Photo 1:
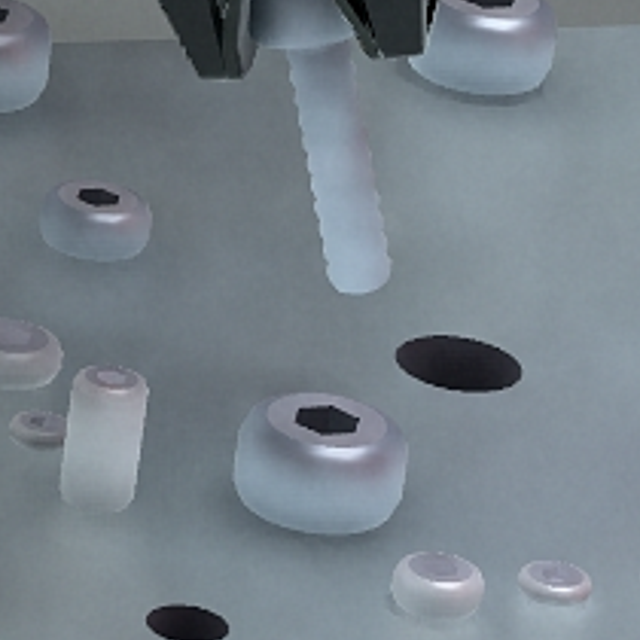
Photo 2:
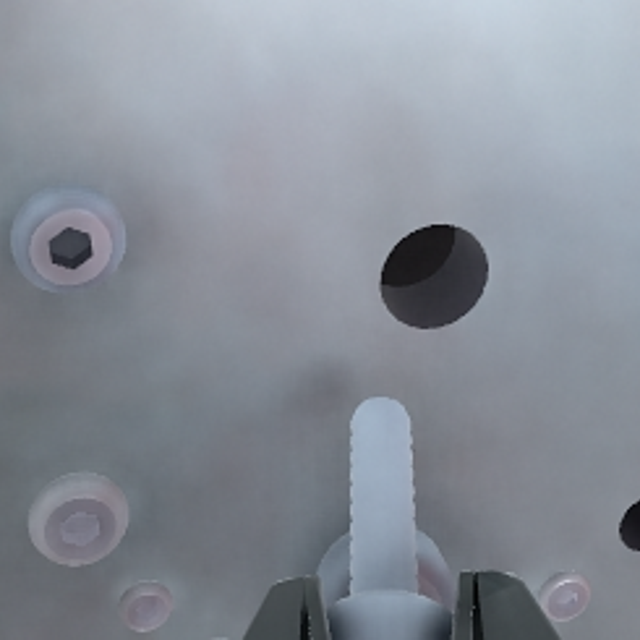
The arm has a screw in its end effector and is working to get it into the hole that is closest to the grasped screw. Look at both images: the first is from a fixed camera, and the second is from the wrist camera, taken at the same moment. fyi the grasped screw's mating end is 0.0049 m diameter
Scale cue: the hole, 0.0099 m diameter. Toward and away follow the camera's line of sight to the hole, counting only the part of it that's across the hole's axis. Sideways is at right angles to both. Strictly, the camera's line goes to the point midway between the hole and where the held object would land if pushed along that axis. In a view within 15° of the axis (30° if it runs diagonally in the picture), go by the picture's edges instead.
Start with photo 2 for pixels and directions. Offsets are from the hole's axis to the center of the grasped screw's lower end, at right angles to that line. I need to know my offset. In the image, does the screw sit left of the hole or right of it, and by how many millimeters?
Left of it, 10.3 mm

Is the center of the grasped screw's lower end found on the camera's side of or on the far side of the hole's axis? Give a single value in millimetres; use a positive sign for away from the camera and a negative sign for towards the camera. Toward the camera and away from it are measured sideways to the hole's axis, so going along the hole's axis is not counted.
3.0

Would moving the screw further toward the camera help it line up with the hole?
Yes

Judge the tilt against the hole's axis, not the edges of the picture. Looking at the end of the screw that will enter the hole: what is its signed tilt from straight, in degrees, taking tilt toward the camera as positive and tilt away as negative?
2°
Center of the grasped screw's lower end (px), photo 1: (361, 278)
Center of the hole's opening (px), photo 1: (458, 363)
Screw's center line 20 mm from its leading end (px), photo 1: (319, 51)
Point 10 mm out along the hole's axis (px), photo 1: (476, 246)
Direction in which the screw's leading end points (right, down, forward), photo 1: [0.13, 0.82, 0.56]
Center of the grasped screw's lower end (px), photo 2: (380, 417)
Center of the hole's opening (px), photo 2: (434, 277)
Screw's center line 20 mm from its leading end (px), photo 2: (384, 607)
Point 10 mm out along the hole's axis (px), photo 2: (472, 327)
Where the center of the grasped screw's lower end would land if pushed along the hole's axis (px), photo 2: (352, 367)
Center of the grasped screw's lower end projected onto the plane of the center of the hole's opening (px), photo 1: (345, 384)

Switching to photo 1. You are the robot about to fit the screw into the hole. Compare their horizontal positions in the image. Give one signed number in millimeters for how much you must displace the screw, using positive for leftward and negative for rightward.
-8.3 mm

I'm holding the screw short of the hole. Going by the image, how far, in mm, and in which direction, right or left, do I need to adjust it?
8.3 mm, right
